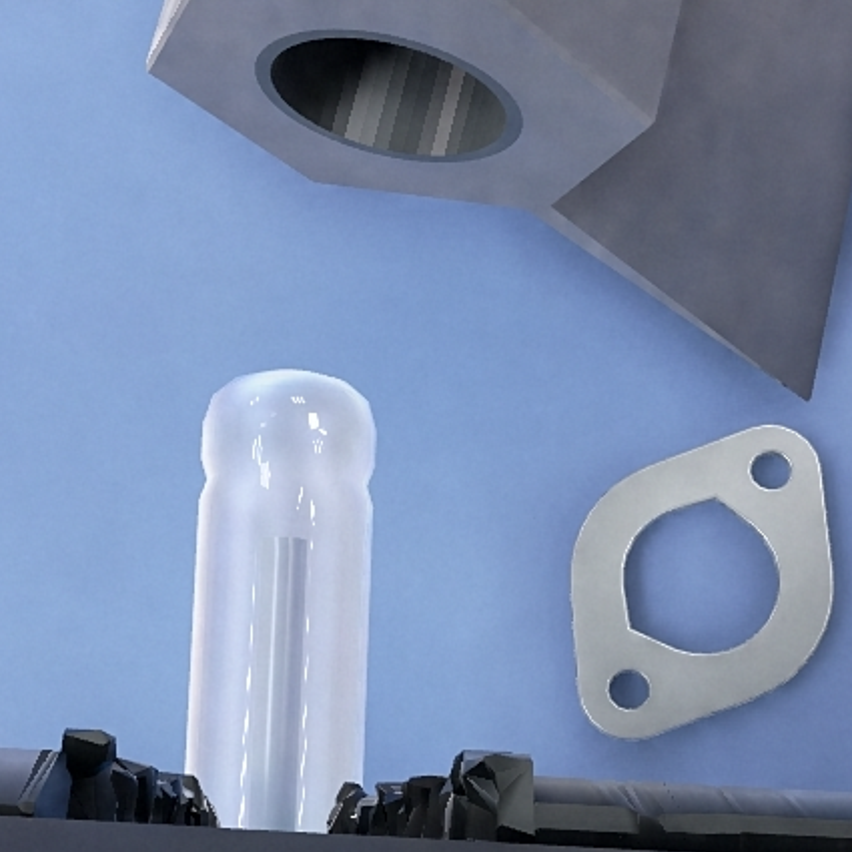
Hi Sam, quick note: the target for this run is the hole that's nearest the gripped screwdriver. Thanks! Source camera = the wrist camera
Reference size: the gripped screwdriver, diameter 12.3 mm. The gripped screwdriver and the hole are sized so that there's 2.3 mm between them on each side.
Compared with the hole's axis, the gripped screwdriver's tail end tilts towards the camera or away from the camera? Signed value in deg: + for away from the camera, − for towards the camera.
+6
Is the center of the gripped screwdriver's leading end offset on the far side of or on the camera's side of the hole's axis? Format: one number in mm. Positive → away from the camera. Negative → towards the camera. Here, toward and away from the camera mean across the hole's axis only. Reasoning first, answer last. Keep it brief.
Leading end at [291, 373], hole at [387, 99]
Gap along the axis ≈ 18.9 mm
Pushed straight in, it lands at [354, 137]
Its miss has a component of 45.5 px away from the camera
Scale that way ≈ 5.85 px/mm
Offset = 45.5 / 5.85 = 7.8 mm
Answer: +7.8
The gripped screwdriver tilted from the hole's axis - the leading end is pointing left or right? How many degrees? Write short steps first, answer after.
Leading end at [291, 373]
30 mm back along its center line: [273, 798]
If it were straight, that would be at [183, 781]
The difference has a component of 91.8 px right
At about 14.63 px/mm, that's 91.8 / 14.63 = 6.3 mm
Its tail end leans asin(6.3 / 30) = 12° that way, so its leading end points left
Answer: left, 12°
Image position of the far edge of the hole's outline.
[374, 147]
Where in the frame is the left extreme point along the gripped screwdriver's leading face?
[222, 369]
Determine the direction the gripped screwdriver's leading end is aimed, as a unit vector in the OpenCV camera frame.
[0.05, -0.98, 0.17]
